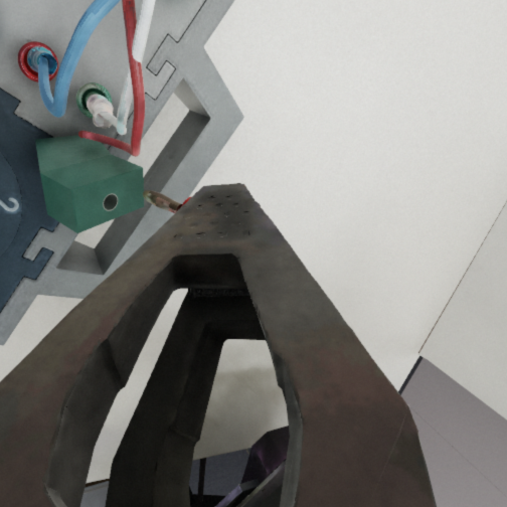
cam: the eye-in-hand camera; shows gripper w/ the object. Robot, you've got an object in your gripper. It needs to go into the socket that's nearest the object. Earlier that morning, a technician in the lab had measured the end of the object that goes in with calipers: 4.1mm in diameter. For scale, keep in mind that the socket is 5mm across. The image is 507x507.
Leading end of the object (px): (145, 193)
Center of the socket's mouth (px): (110, 202)
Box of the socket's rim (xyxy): [103, 194, 117, 210]
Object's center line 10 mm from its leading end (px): (168, 204)
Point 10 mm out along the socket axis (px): (132, 213)
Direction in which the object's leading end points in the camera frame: [-0.76, -0.37, 0.54]

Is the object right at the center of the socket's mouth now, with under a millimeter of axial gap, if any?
No
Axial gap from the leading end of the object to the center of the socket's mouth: 7.3 mm
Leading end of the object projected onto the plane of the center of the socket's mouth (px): (129, 186)

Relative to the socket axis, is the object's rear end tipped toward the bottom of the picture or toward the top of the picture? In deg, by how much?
Down, 0.4°

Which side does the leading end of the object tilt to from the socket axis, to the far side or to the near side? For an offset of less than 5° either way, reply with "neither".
neither

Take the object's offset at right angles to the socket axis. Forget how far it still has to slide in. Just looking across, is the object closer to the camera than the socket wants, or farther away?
farther away
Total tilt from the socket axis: 0.8°
